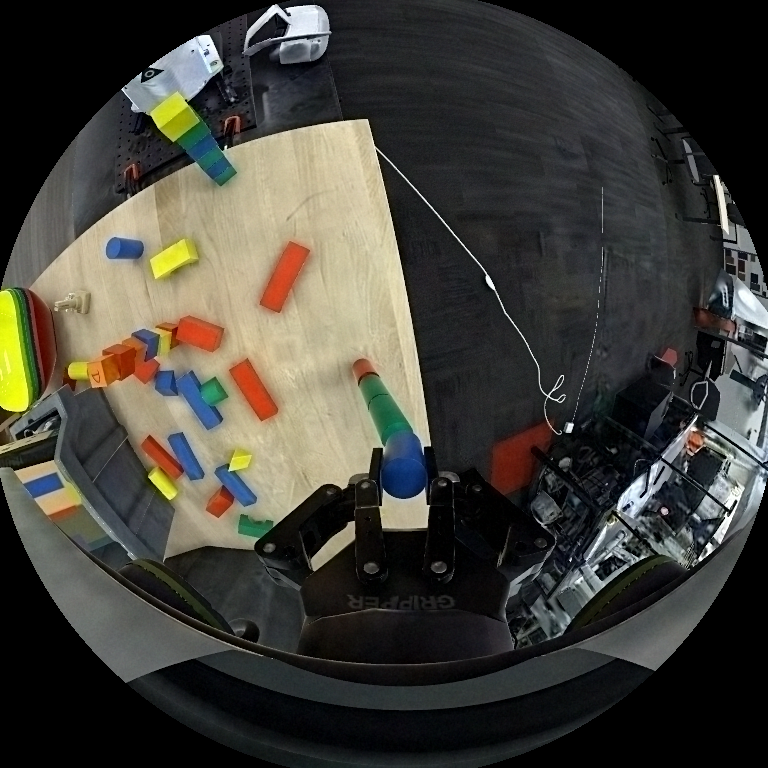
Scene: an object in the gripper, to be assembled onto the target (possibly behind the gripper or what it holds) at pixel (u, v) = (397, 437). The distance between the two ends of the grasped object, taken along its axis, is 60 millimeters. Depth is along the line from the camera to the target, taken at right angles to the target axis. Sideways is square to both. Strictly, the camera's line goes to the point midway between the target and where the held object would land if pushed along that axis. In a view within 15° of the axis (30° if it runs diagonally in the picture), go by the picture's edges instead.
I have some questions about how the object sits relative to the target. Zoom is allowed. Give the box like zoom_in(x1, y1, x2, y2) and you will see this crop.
zoom_in(360, 400, 470, 510)
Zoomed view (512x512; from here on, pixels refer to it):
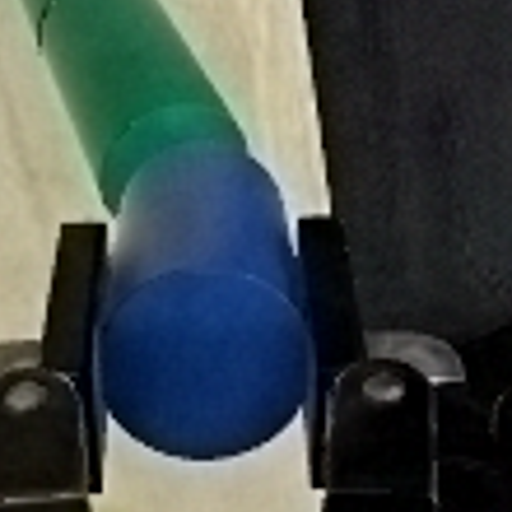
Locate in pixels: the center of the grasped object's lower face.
(201, 219)
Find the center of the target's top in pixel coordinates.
(176, 173)
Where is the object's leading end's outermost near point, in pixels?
(169, 146)
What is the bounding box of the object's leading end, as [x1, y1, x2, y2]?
[119, 140, 284, 294]
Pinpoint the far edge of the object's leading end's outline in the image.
(233, 289)
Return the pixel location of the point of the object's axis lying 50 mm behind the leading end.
(204, 339)
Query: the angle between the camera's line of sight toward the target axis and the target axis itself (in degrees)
37°
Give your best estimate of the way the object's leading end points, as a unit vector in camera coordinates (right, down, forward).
[0.06, -0.11, 0.99]
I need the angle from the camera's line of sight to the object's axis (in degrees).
20°
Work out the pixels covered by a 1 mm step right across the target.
5.4
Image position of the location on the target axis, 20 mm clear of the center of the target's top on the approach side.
(207, 233)
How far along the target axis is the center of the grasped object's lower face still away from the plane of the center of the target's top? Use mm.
15.3 mm
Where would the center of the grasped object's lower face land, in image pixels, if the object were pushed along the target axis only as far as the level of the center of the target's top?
(178, 173)
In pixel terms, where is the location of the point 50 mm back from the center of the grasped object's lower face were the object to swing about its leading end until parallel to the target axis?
(300, 406)
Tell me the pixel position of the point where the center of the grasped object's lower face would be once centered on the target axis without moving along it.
(199, 218)
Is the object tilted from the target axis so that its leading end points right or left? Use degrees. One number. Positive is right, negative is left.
9
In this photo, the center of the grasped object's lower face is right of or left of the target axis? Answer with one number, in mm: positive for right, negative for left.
0.3
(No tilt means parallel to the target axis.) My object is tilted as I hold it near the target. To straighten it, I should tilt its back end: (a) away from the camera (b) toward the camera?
a
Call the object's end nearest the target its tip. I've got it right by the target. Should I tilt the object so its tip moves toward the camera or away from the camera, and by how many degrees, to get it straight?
Tip toward the camera, 21°
